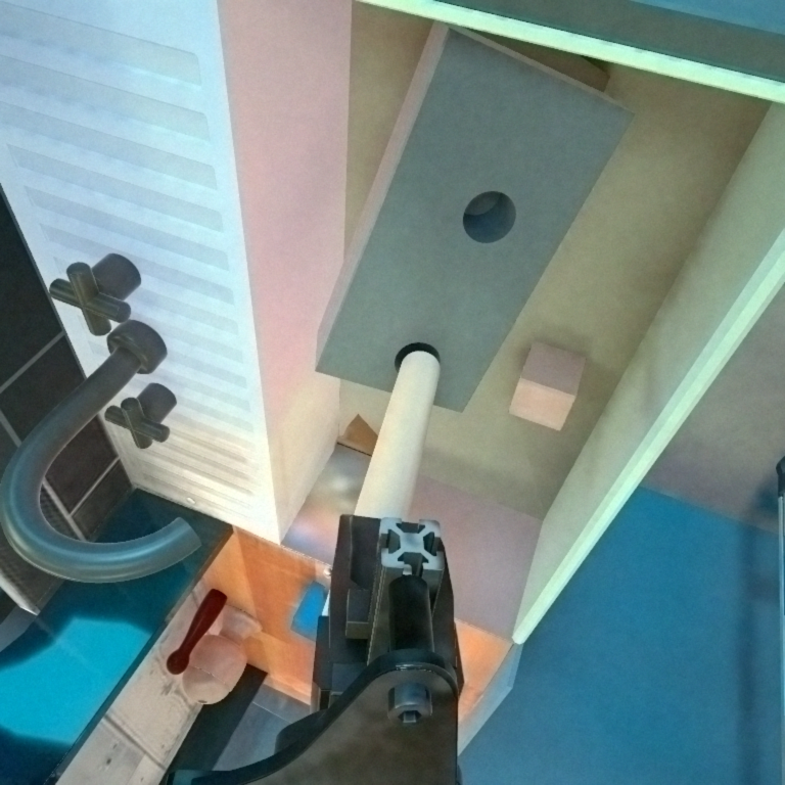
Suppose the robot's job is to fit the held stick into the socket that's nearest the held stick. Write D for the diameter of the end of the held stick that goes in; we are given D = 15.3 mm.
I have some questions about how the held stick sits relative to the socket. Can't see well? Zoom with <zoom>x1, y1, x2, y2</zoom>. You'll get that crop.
<zoom>310, 250, 520, 460</zoom>
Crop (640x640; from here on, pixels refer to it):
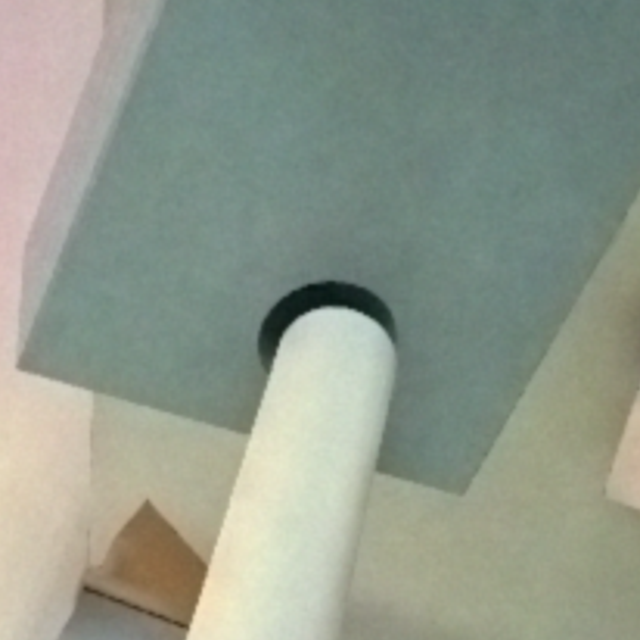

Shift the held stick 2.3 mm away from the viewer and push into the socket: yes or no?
No. Tilt the held stick's rear end 12 deg to the right and 7 deg away from the viewer, pivoting on its leading end. Then make that move, and push it straight in.

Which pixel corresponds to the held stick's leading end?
(337, 358)

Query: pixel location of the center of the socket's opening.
(327, 341)

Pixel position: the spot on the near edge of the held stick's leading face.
(330, 305)

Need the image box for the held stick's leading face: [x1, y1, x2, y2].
[279, 305, 397, 409]

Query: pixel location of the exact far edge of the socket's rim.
(336, 397)

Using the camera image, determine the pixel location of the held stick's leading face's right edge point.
(396, 354)

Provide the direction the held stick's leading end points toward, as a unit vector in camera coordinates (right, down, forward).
[0.17, -0.53, 0.83]

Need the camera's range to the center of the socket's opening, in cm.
24.8 cm

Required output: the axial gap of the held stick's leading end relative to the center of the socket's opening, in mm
7.4 mm

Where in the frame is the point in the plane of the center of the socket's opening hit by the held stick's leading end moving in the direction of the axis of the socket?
(332, 325)

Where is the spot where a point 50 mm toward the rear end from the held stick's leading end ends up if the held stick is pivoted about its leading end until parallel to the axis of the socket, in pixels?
(382, 629)

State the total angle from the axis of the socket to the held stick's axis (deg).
14 deg
